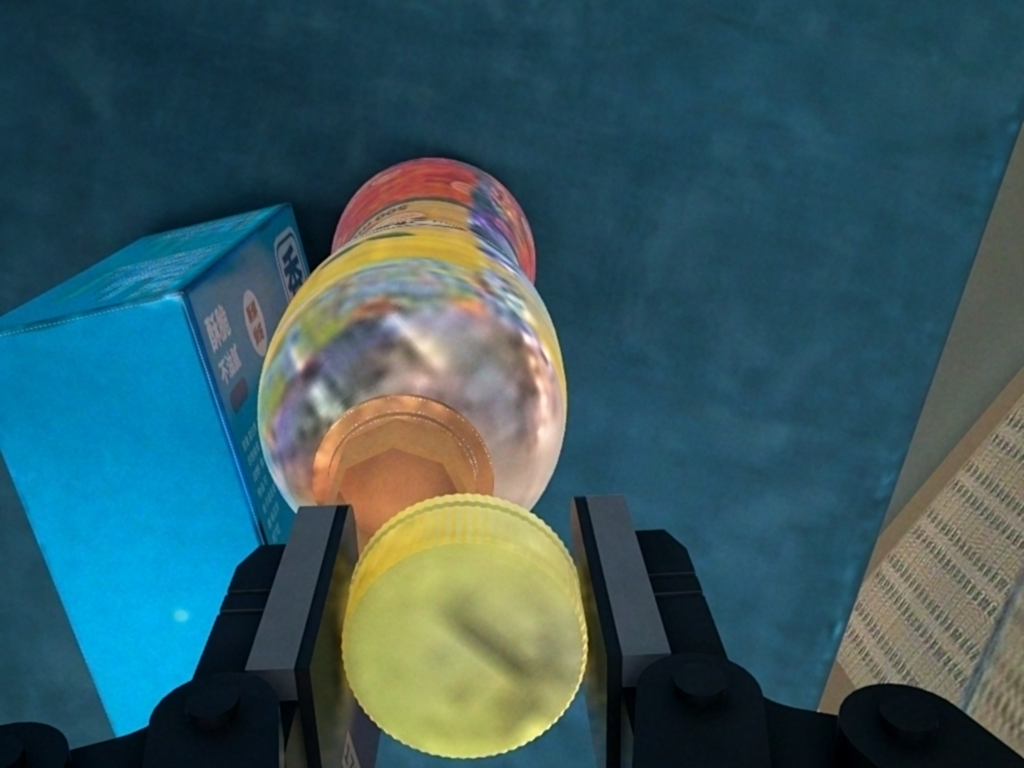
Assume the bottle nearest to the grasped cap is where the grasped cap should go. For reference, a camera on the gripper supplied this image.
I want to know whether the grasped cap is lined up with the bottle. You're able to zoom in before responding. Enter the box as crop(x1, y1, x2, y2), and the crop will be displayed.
crop(200, 278, 690, 768)
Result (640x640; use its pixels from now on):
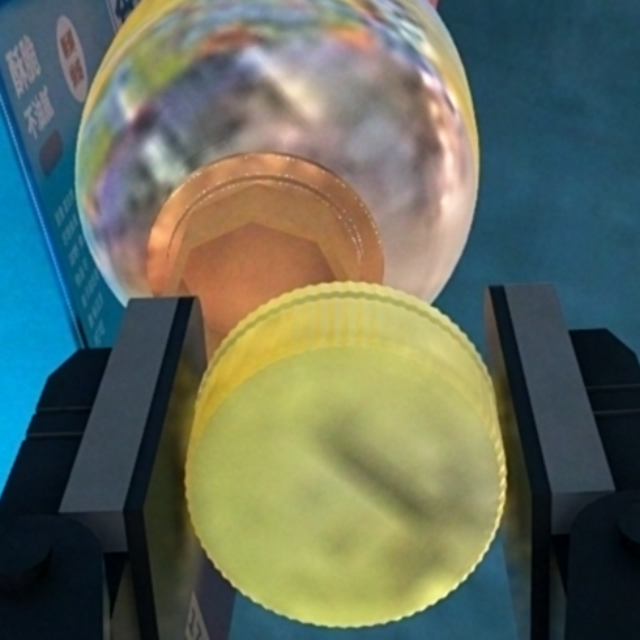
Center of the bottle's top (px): [258, 303]
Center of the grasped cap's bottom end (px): [347, 422]
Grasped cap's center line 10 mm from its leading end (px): [344, 470]
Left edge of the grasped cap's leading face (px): [196, 405]
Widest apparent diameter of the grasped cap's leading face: 302 px
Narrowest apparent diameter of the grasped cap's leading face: 275 px
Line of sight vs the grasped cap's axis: 26 deg
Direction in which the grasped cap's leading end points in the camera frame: [-0.02, -0.25, 0.97]
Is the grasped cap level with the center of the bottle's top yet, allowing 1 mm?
No
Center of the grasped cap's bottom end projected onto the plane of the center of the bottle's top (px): [353, 281]
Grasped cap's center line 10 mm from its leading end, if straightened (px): [344, 475]
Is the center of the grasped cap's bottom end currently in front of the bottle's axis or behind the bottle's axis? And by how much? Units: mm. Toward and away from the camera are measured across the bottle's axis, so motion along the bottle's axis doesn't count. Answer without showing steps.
In front, 4.5 mm
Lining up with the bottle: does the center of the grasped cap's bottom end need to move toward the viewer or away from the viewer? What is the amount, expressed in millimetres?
Away, 4.5 mm
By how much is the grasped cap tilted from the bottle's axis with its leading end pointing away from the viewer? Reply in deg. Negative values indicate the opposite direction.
3
